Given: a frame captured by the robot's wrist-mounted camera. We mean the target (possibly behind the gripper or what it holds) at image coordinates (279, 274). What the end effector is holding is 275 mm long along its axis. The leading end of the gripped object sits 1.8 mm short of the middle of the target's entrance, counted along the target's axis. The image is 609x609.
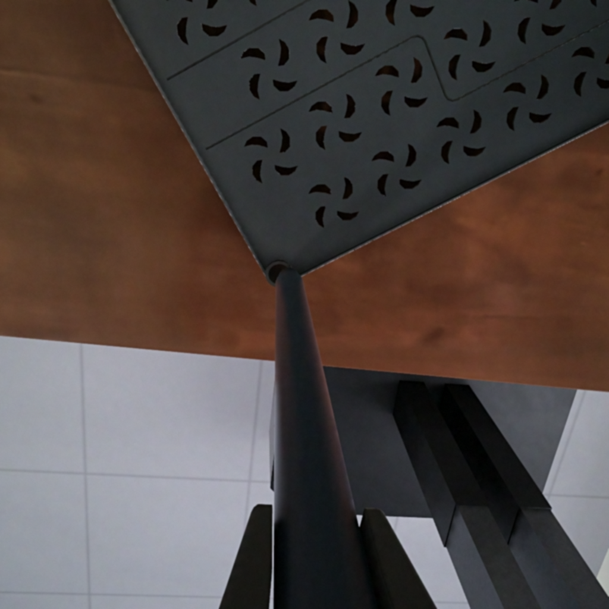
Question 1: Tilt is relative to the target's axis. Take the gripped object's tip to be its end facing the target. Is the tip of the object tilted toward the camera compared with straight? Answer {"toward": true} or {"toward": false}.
{"toward": false}

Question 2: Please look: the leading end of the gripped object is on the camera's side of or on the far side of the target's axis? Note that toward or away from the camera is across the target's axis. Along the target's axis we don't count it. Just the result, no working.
far side

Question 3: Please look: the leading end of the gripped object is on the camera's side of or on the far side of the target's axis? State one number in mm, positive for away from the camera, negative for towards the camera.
2.4
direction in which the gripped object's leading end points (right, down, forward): [-0.05, -0.24, 0.97]
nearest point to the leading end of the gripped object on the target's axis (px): (279, 275)
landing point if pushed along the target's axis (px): (288, 277)
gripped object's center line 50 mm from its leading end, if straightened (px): (293, 310)
